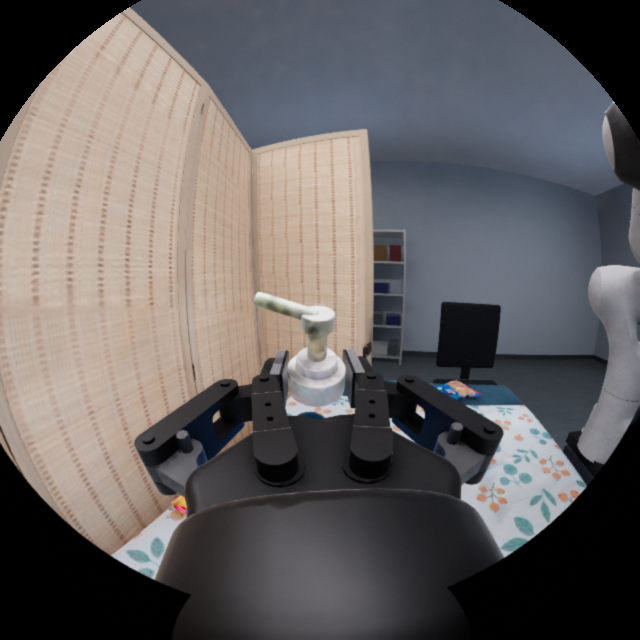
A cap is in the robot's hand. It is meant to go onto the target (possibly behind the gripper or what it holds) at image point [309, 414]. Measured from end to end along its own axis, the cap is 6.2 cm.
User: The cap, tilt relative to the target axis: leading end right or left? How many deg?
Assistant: left, 1 degree
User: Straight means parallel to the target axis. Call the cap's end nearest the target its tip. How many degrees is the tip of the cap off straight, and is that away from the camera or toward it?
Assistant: 20°, away from the camera
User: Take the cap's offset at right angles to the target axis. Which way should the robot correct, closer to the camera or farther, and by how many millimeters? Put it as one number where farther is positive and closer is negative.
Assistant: -3 mm
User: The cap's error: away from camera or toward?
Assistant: Away from the camera.
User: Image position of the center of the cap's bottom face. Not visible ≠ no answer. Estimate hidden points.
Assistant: (315, 386)
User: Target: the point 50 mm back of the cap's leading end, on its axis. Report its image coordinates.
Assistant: (318, 317)
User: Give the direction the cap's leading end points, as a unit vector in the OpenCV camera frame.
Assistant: [-0.03, 0.88, 0.48]
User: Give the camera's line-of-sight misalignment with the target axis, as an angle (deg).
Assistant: 60 degrees
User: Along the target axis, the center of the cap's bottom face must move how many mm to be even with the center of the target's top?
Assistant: 19 mm
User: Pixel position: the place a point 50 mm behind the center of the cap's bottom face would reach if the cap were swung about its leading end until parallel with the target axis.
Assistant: (316, 308)
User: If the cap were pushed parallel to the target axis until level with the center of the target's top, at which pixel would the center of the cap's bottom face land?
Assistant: (315, 412)
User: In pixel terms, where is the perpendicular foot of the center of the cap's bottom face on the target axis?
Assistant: (309, 388)
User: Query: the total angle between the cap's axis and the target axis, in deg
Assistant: 20 degrees
